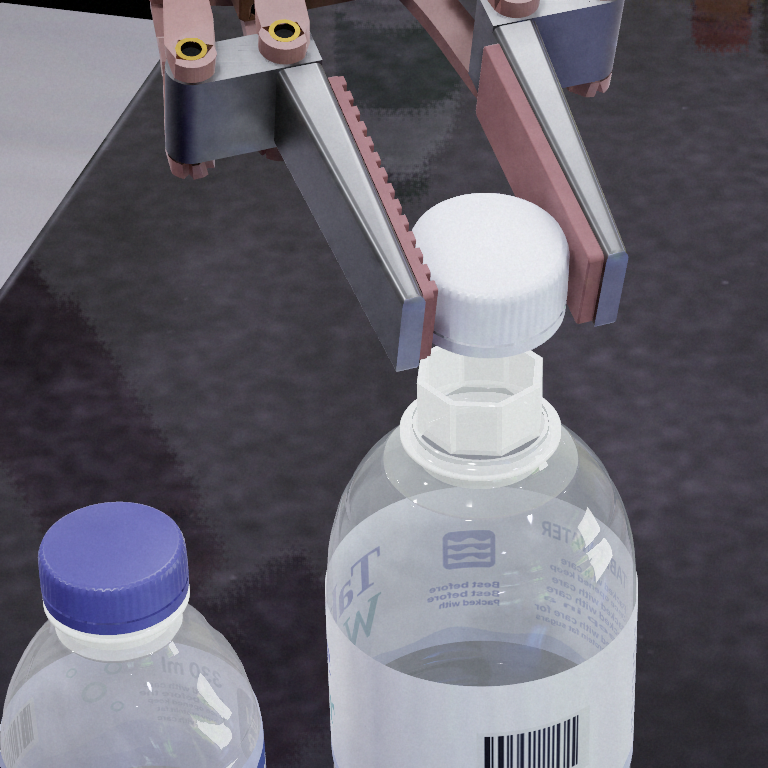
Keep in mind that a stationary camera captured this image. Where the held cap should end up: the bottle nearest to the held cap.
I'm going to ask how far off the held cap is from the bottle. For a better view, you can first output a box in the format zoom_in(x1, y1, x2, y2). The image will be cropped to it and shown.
zoom_in(350, 190, 650, 490)
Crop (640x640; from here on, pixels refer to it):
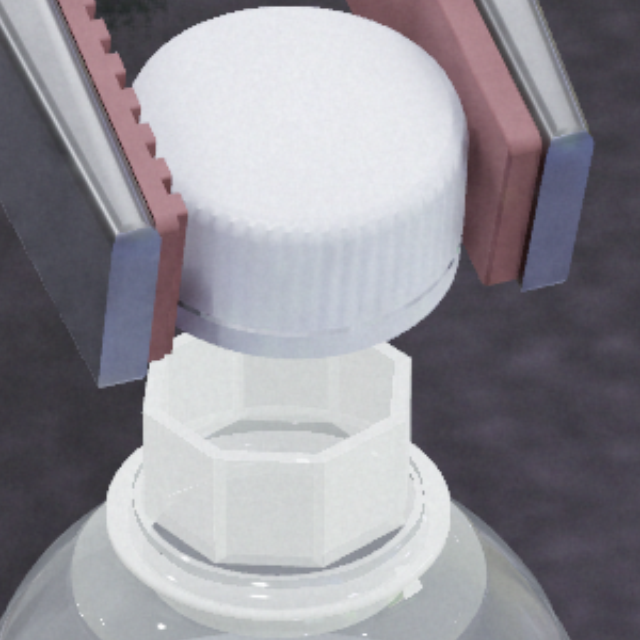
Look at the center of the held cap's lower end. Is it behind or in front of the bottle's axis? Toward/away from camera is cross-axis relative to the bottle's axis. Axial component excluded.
Behind
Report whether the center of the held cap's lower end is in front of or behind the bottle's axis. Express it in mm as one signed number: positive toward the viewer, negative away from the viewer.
-2.1
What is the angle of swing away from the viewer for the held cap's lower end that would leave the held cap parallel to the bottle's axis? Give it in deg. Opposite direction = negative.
-9.4
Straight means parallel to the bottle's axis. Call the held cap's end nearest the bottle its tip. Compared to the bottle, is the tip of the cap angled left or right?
Left.
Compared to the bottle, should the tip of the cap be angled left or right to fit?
Right.
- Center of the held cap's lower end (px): [288, 238]
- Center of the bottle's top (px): [277, 384]
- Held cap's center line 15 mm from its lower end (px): [295, 112]
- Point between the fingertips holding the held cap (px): [336, 244]
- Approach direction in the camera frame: [0.02, 0.81, 0.58]
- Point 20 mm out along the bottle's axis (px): [276, 197]
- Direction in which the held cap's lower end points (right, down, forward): [-0.02, 0.71, 0.71]
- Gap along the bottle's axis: 14.2 mm
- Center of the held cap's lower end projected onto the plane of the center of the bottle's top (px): [289, 370]
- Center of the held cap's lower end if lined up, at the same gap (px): [276, 252]
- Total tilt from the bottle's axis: 9.8°
